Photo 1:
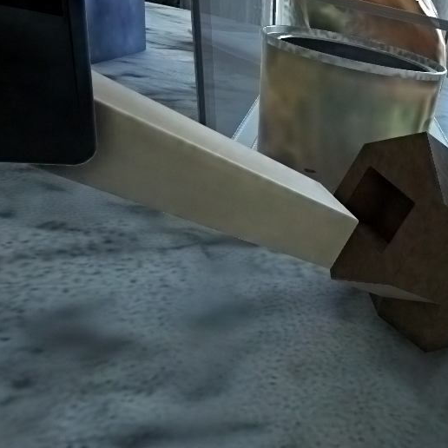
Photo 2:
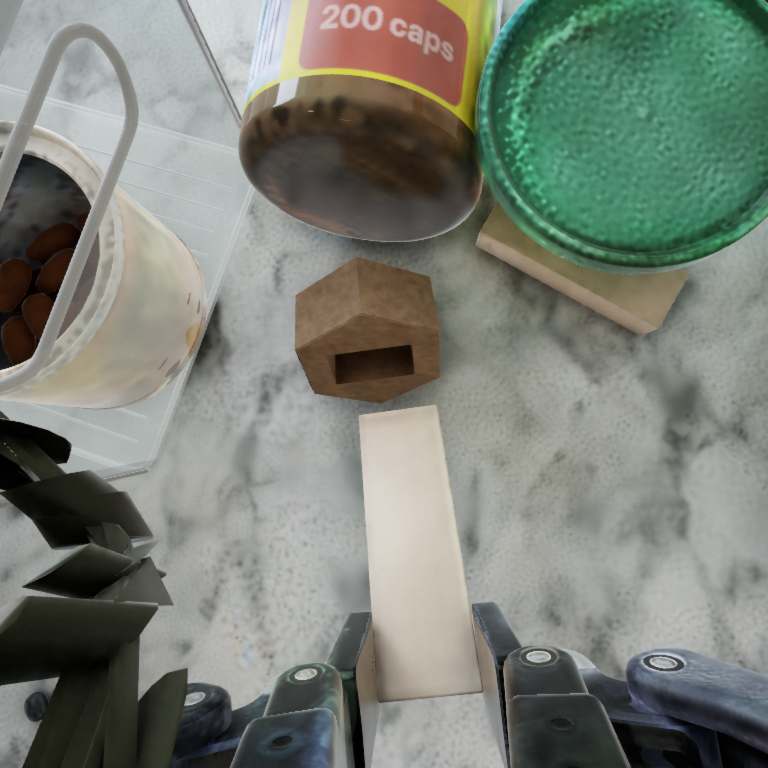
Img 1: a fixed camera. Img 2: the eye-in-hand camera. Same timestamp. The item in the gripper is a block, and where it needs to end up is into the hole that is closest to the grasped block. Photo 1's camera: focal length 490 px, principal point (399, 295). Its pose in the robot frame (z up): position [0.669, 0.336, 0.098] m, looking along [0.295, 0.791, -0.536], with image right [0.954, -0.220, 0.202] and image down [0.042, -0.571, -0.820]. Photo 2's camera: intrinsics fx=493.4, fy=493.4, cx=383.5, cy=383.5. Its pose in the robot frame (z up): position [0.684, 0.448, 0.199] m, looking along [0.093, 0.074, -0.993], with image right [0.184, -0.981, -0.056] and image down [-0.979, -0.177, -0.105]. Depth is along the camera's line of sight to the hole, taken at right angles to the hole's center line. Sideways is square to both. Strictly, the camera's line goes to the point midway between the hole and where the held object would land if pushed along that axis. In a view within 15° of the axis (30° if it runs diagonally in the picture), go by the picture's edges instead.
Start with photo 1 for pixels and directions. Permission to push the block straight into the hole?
No. Move the block 10.1 mm up in the image and 4.4 mm away from the camera. Then guide it straight in.
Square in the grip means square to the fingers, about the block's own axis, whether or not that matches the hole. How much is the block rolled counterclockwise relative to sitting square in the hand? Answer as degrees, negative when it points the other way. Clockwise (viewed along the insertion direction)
2
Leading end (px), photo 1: (325, 224)
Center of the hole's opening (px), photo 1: (375, 207)
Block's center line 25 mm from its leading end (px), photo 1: (239, 187)
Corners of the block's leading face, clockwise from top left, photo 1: (320, 182), (360, 221), (330, 270), (294, 227)
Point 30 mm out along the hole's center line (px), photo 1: (290, 163)
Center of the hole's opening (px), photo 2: (372, 365)
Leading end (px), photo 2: (399, 419)
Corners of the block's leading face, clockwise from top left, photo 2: (358, 414), (436, 403), (438, 424), (365, 434)
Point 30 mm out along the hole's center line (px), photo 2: (379, 449)
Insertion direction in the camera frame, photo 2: [-0.09, -0.84, 0.54]
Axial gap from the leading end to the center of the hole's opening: 16.3 mm
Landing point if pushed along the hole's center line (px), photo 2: (394, 377)
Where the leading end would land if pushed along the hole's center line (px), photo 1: (369, 243)
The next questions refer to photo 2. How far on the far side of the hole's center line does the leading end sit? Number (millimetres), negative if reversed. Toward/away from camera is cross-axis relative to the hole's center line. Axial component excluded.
8.5
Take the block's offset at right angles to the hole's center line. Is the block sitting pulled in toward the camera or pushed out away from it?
Pushed out away from the camera, 8.5 mm.
